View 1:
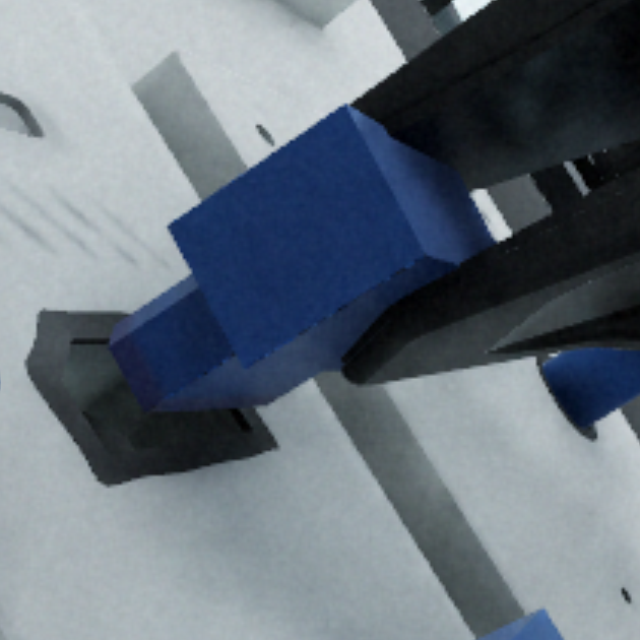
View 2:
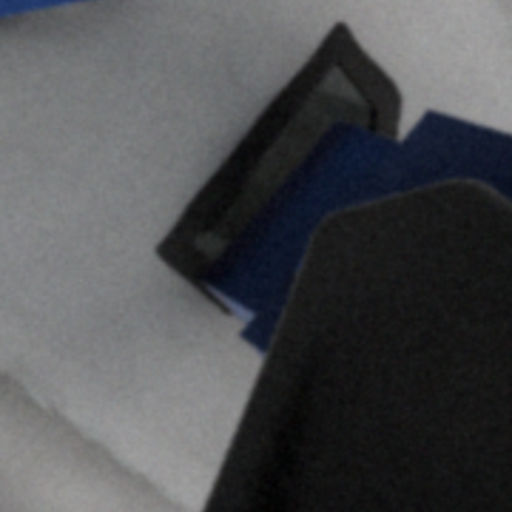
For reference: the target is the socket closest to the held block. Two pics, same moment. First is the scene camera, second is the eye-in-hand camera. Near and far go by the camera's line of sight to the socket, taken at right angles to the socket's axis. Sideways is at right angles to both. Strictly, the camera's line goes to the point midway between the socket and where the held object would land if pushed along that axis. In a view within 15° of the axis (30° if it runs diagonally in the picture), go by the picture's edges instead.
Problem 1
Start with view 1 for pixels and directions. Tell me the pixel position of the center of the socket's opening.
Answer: (156, 390)

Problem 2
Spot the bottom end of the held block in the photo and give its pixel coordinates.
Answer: (189, 369)

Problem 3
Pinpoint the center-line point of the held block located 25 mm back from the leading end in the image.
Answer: (427, 216)

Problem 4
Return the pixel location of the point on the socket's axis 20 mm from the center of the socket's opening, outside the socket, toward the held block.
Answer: (341, 255)

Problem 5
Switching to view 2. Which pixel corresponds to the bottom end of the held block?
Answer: (296, 228)

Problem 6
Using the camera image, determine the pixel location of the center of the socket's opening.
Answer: (300, 186)

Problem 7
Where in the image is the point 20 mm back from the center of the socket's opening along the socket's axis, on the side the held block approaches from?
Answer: (479, 264)

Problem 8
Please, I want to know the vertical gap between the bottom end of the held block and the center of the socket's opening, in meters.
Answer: 0.0017 m

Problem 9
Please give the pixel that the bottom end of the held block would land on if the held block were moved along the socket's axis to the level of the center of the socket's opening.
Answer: (283, 221)

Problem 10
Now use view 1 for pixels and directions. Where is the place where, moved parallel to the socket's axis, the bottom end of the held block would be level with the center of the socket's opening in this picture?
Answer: (175, 379)

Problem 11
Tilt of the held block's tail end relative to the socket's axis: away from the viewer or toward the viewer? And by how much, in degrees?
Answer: 0°

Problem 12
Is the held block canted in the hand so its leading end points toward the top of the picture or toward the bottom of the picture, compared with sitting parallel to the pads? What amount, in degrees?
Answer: 0°

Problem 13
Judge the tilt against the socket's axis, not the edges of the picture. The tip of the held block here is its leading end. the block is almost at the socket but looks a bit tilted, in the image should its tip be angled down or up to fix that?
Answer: its tip should be angled down.

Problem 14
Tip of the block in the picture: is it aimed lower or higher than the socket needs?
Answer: higher

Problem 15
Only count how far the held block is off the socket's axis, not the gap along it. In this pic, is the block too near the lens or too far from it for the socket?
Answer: Too far

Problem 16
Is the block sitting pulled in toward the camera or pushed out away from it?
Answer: Pushed out away from the camera, 3.1 mm.
